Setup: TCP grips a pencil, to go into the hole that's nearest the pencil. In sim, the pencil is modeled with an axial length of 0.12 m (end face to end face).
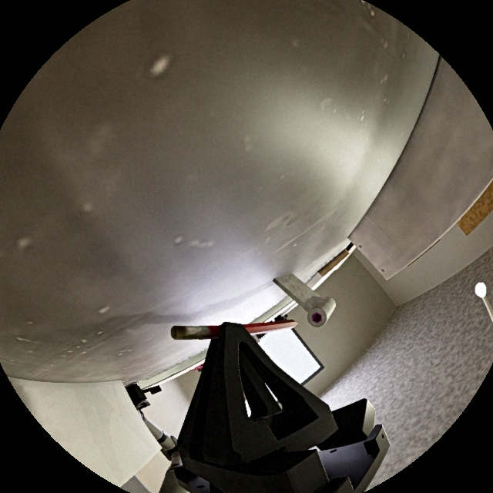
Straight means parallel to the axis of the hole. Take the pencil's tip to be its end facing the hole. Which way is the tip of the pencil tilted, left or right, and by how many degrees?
Right, 11 degrees

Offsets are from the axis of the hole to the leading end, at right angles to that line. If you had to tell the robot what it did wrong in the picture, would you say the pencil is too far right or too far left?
I'd say it's too far left.

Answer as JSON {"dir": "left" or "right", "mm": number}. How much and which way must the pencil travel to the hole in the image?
{"dir": "right", "mm": 13.3}

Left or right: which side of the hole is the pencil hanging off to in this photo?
left

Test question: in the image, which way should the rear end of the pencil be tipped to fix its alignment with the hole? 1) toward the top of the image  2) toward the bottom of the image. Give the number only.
2

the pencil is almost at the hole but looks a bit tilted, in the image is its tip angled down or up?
its tip is angled down.

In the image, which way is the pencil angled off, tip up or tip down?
Tip down
